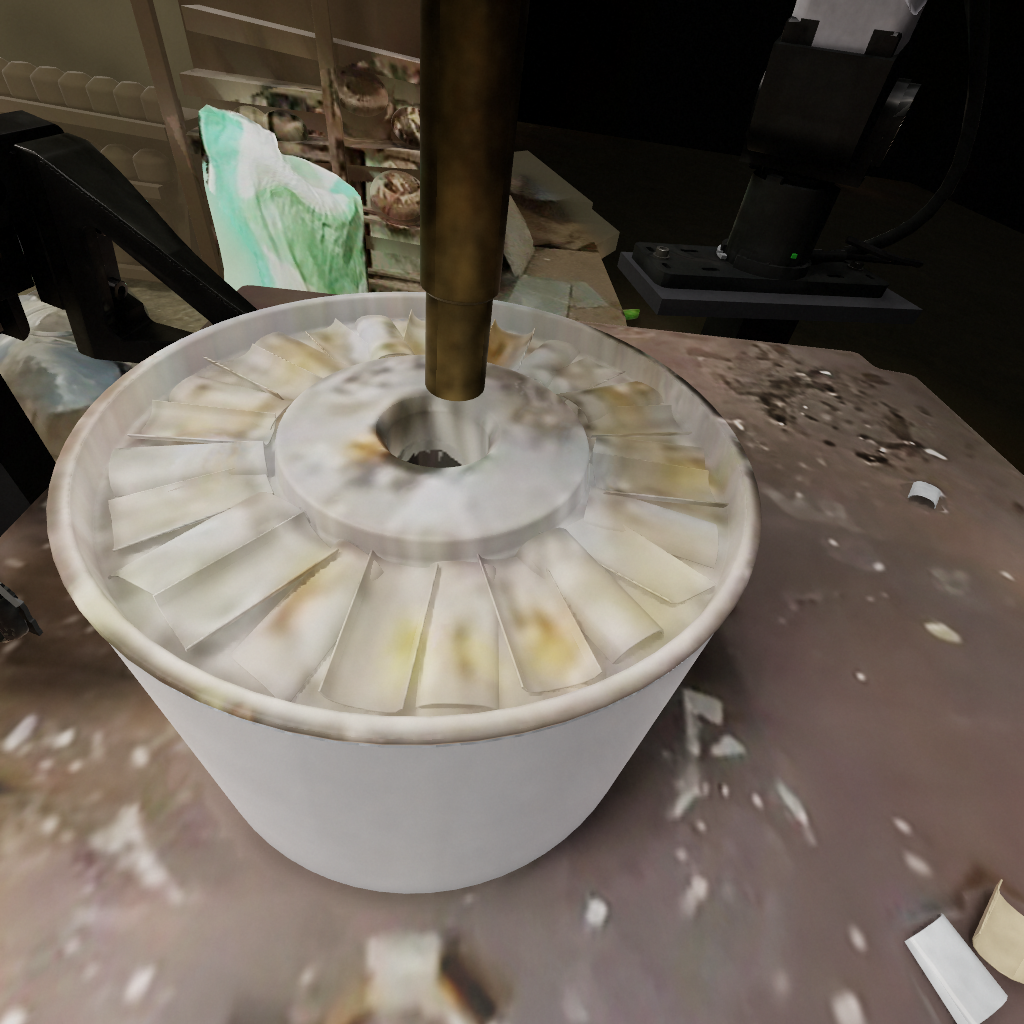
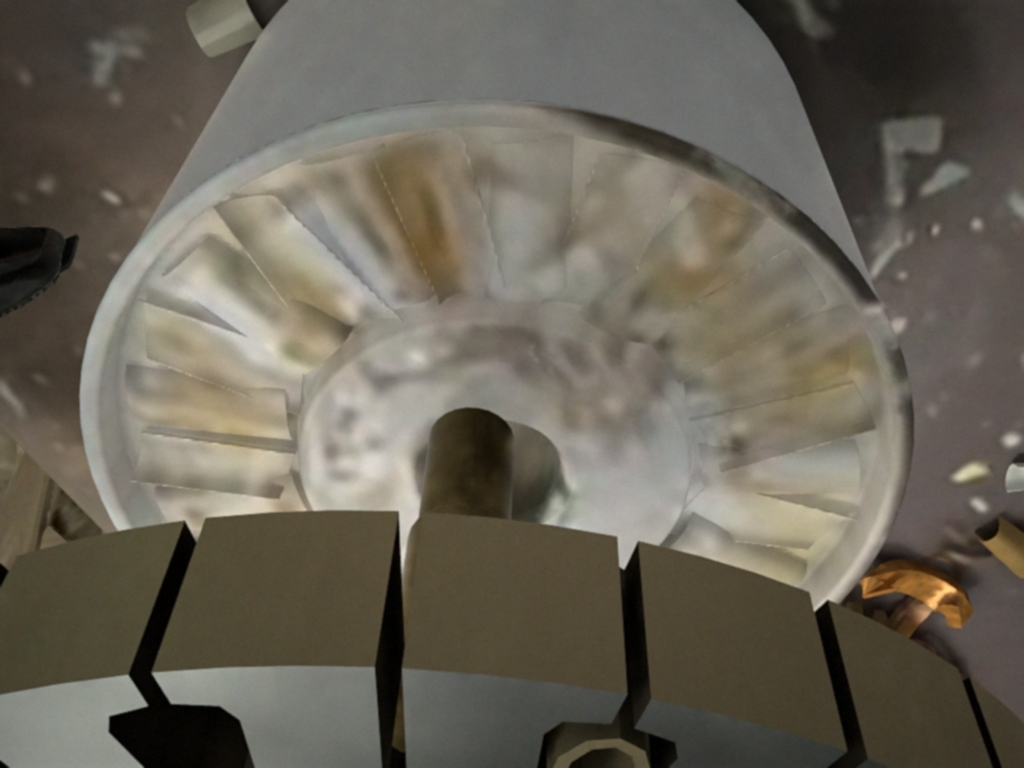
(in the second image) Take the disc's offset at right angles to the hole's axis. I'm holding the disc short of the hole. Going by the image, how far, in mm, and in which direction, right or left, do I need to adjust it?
4.0 mm, right

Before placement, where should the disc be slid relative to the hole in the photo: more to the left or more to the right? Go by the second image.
It should be slid more to the right.

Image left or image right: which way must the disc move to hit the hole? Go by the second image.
Image right

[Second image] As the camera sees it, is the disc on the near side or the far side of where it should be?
the near side

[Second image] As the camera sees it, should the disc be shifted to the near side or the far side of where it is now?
the far side
